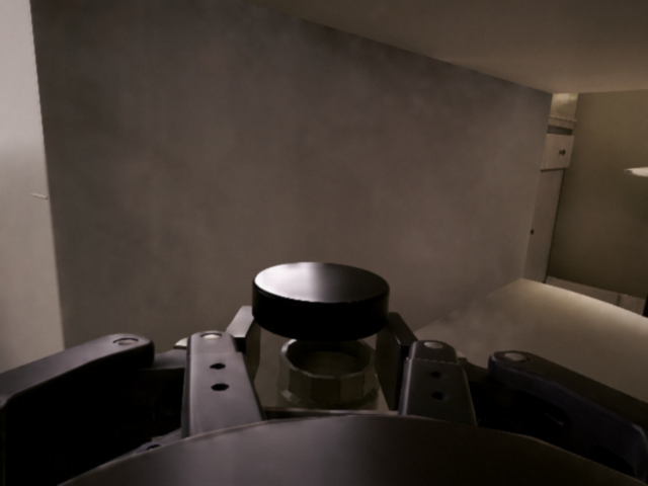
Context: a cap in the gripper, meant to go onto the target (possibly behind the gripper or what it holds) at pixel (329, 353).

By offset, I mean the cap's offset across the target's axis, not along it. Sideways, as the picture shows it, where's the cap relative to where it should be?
Too far left
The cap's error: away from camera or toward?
Toward the camera.
